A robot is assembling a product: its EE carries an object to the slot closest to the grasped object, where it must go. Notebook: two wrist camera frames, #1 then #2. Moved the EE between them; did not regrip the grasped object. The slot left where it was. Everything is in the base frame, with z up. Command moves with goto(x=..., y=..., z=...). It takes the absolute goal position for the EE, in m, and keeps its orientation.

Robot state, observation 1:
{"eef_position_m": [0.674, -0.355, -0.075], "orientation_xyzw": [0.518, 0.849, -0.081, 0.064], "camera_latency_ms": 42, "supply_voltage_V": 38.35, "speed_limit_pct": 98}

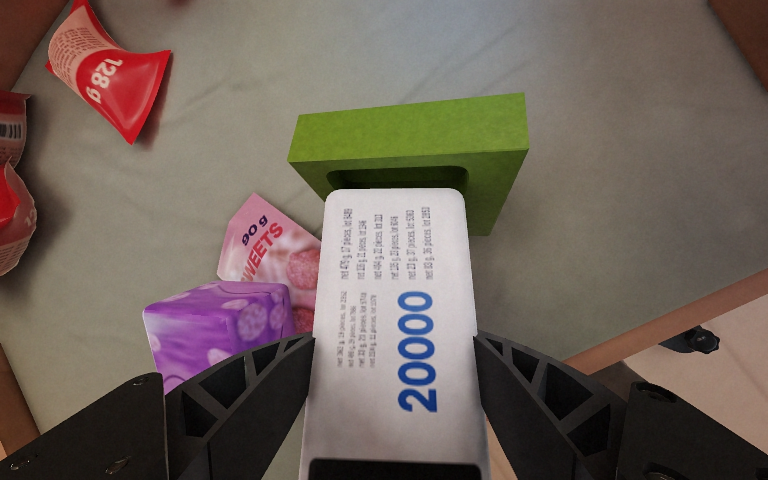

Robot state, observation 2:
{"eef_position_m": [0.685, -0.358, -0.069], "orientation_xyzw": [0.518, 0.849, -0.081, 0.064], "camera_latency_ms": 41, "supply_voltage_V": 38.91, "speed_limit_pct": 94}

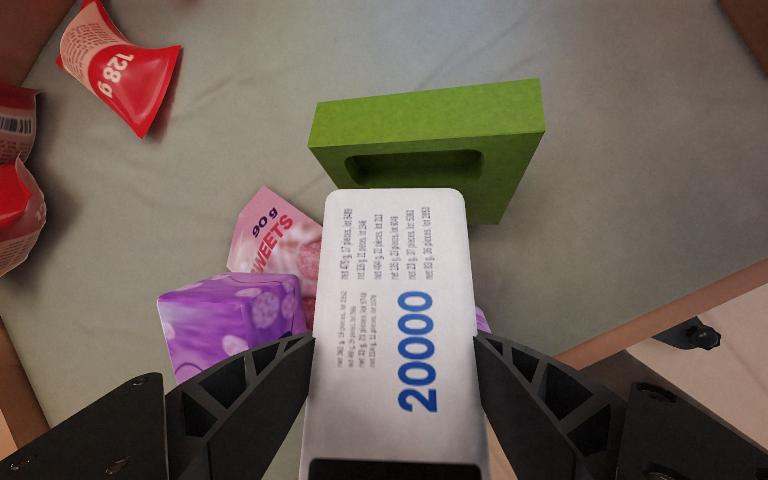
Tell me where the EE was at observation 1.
[0.674, -0.355, -0.075]
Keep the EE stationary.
goto(x=0.685, y=-0.358, z=-0.069)
